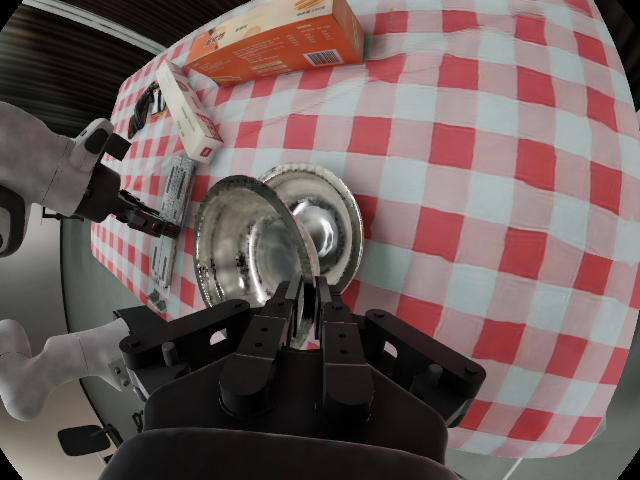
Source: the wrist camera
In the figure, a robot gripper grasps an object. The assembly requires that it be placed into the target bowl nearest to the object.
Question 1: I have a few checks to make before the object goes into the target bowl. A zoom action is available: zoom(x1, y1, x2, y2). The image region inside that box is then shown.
zoom(140, 60, 500, 420)
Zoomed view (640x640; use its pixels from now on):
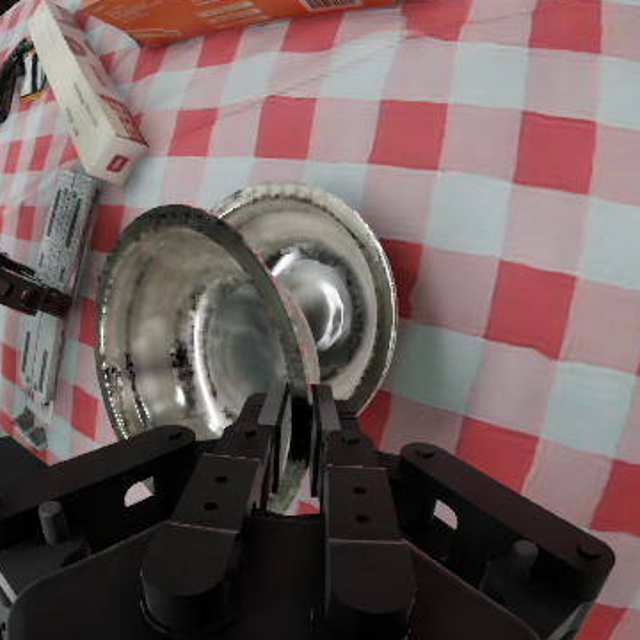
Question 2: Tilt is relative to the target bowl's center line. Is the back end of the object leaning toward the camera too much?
No
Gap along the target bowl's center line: 19.0 mm
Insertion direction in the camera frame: [0.46, -0.01, 0.89]
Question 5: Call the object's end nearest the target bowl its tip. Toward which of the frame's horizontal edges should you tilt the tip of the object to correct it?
Toward the bottom edge
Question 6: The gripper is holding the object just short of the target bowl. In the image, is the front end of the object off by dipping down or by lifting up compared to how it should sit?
up
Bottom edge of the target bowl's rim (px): [273, 434]
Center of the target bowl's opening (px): [264, 313]
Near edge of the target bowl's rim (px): [380, 303]
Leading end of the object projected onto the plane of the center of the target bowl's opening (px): [272, 355]
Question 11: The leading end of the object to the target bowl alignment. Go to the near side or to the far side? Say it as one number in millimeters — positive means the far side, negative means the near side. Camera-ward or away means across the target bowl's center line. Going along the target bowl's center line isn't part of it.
+3.3
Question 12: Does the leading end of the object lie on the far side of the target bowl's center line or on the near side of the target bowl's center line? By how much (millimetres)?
Near side, 3.3 mm
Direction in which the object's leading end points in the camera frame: [0.58, -0.13, 0.80]
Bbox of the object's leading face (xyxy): [199, 279, 313, 434]
